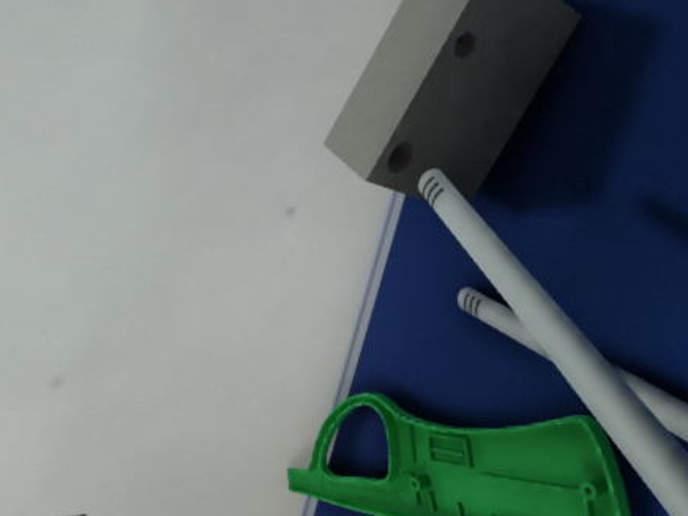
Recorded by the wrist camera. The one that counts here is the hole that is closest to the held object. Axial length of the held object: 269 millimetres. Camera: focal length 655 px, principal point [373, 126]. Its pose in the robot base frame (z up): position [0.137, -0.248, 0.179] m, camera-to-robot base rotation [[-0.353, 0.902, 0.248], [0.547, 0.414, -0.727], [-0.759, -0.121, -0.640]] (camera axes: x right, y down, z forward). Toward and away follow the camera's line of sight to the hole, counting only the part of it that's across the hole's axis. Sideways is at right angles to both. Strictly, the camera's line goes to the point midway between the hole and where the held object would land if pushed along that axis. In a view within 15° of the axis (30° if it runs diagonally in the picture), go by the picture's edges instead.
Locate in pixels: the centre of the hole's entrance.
[400, 157]
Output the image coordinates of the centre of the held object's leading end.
[428, 179]
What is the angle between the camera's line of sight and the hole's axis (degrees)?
47°
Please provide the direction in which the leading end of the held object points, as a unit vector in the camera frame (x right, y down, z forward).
[-0.39, -0.45, 0.80]
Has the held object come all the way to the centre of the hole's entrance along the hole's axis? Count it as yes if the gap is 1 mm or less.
no
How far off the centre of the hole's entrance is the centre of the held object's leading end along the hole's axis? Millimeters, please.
17.9 mm
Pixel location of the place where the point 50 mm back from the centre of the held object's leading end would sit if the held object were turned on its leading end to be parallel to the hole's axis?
[576, 293]
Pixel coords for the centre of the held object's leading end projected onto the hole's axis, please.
[439, 187]
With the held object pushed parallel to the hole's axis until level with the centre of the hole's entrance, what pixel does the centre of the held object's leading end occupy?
[390, 149]
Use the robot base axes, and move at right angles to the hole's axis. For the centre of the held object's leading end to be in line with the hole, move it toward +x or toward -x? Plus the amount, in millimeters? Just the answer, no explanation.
+x, 2.2 mm
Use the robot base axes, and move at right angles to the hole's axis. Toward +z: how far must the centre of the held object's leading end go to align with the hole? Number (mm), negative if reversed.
-5.1
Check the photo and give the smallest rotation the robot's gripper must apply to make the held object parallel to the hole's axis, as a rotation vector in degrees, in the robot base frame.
[-9, 0, 4]
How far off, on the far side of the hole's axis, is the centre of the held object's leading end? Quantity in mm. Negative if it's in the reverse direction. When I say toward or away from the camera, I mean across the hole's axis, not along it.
-5.5
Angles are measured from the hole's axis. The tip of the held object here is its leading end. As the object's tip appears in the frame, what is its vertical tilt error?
Tip tilted up
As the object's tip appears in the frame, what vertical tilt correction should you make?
Tip tilted down
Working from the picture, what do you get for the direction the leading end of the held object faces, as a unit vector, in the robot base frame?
[-0.07, -0.98, -0.16]
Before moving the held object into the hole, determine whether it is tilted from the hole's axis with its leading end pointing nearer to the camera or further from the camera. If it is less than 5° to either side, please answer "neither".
further
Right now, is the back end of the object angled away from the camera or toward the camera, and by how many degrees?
Toward the camera, 7 degrees
